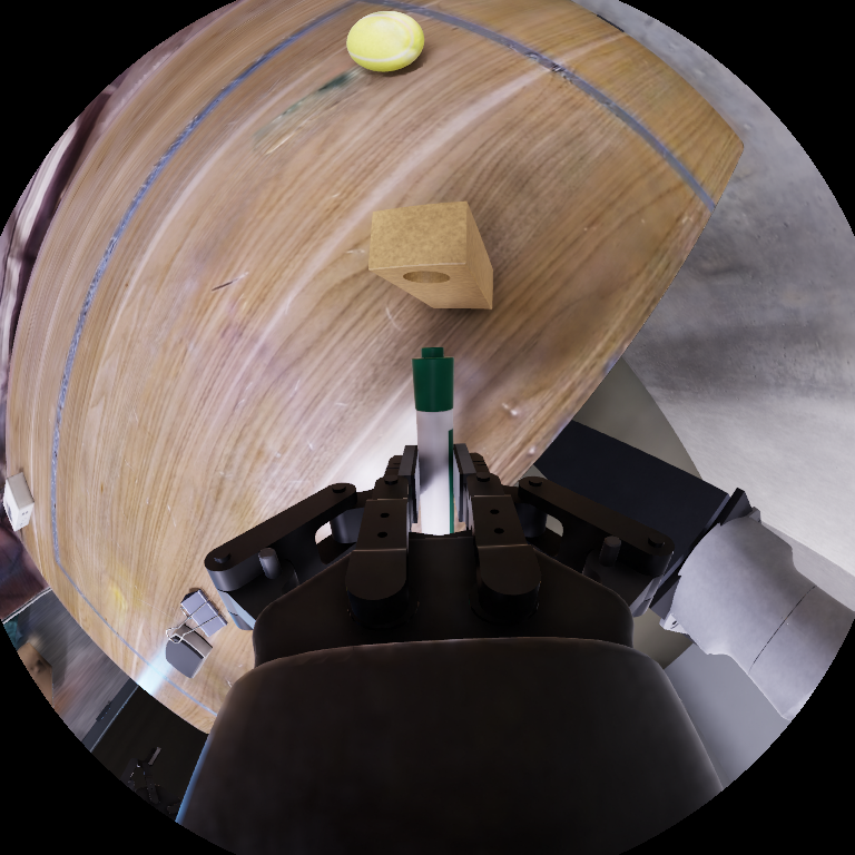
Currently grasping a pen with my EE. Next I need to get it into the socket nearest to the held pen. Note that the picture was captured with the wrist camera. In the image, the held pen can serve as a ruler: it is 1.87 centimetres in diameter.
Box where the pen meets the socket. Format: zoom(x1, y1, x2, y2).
zoom(290, 260, 610, 580)
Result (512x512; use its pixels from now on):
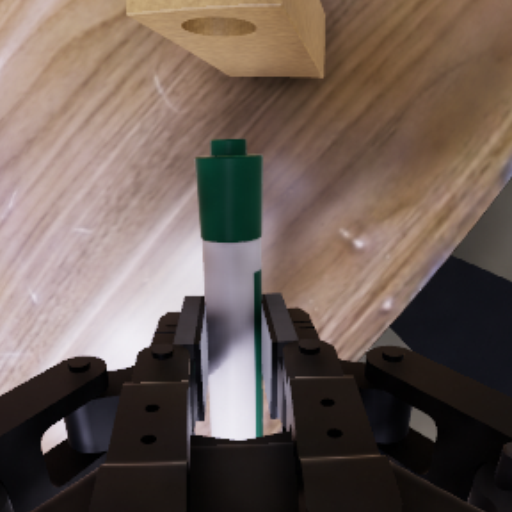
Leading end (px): (228, 139)
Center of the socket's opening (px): (219, 27)
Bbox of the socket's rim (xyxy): [181, 16, 257, 36]
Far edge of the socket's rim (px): (219, 36)
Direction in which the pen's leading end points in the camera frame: [-0.04, -0.97, -0.25]
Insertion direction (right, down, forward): [0.04, -0.98, -0.20]
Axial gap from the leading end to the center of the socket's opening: 3.14 cm
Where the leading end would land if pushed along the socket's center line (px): (232, 27)
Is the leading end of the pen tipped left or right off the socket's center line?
Left
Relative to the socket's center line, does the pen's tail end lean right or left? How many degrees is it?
Right, 4°
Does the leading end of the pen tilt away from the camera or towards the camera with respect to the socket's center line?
Towards
